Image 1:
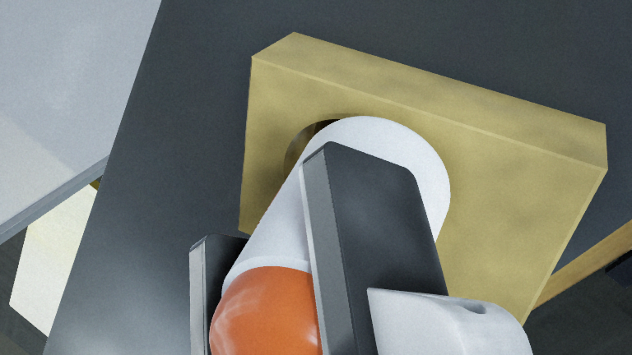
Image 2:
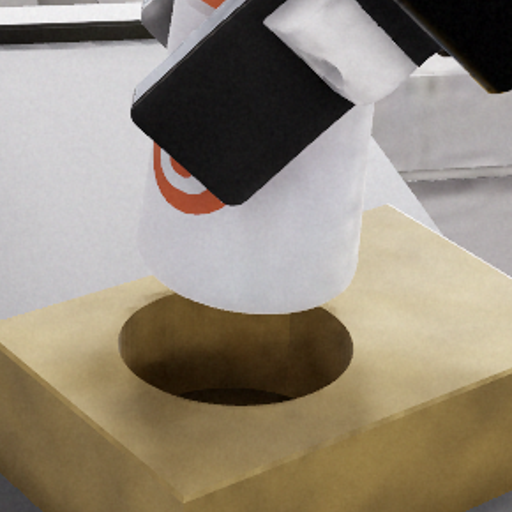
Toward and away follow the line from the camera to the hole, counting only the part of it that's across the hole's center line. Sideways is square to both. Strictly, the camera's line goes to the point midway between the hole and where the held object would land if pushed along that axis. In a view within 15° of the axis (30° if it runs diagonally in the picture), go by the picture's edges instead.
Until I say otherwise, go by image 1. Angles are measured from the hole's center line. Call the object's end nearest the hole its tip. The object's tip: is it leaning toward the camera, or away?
toward
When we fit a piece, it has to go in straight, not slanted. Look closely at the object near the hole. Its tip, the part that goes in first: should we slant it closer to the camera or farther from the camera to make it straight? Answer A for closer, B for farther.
B
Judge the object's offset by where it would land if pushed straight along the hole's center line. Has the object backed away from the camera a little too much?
No
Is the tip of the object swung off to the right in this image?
No.
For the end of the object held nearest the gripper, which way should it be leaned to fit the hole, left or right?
left
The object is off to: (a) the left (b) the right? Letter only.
b
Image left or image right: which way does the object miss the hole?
Image right
